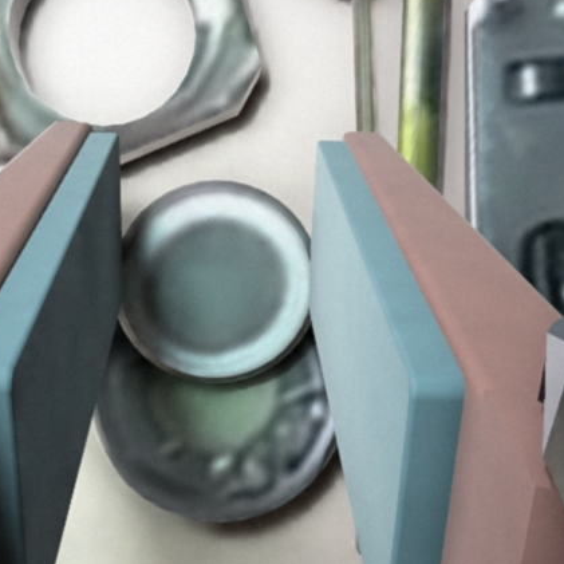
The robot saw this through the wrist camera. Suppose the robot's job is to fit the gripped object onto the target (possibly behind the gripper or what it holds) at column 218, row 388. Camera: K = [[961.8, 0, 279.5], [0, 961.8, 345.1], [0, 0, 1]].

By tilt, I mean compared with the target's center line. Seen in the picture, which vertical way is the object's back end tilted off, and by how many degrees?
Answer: Down, 13°
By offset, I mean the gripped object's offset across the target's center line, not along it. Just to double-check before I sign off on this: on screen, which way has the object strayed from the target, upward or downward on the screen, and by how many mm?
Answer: Upward, 12.8 mm
